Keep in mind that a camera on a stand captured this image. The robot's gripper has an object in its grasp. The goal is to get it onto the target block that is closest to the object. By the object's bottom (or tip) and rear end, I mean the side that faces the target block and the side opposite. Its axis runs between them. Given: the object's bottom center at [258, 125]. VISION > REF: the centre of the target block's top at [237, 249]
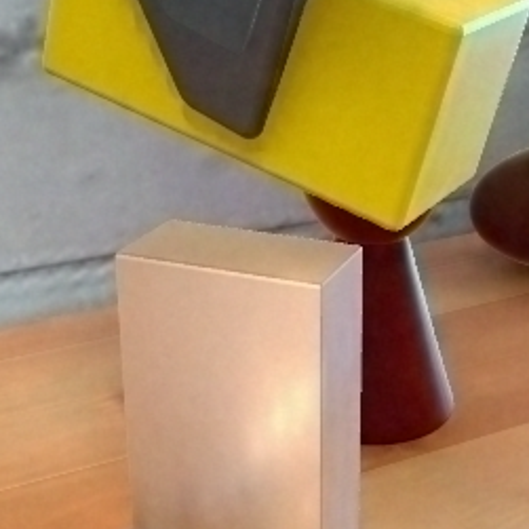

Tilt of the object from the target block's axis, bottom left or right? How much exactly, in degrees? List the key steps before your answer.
Bottom at [258, 125]
10 mm back along its center line: [273, 61]
If it were straight, that would be at [256, 57]
The difference has a component of 16.1 px right
At about 6.98 px/mm, that's 16.1 / 6.98 = 2.3 mm
Its rear end leans asin(2.3 / 10) = 13° that way, so its bottom points left
Final answer: left, 13 deg
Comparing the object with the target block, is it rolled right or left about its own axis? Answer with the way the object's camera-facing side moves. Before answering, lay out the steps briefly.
Across its bottom, its midline runs from [97, 54] to [439, 205]
Matched to the target block, that would run from [85, 58] to [446, 198]
So it's rolled about 6° left
Final answer: left
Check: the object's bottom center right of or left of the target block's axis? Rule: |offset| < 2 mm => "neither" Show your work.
Bottom at [258, 125], target block at [237, 249]
Gap along the axis ≈ 11.5 mm
Pushed straight on, it lands at [259, 200]
Its miss has a component of 22.9 px right
Scale that way ≈ 7.08 px/mm
Offset = 22.9 / 7.08 = 3.2 mm
Final answer: right
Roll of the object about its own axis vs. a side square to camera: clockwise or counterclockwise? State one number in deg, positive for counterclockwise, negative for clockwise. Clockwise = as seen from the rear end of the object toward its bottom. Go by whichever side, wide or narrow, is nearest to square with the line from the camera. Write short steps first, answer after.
Across its bottom, its midline runs from [97, 54] to [439, 205]
Square to the camera, that would run from [58, 77] to [454, 173]
So it's rolled about 26° clockwise
Final answer: -26
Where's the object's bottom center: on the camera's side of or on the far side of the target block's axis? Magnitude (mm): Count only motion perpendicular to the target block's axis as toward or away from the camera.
far side, 21.0 mm
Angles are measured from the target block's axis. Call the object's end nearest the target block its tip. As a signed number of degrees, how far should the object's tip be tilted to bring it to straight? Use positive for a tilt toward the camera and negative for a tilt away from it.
+8°
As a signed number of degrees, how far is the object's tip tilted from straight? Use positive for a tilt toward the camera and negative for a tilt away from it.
-8°
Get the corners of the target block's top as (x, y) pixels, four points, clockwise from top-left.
[109, 253], [166, 218], [362, 244], [320, 285]
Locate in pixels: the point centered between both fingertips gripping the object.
[271, 97]
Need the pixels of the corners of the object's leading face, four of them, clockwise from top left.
[36, 71], [152, 39], [475, 178], [396, 237]
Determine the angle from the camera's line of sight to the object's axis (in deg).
68 deg
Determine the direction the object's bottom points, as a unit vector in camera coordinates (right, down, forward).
[-0.23, 0.87, 0.44]
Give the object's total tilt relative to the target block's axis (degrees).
16 deg
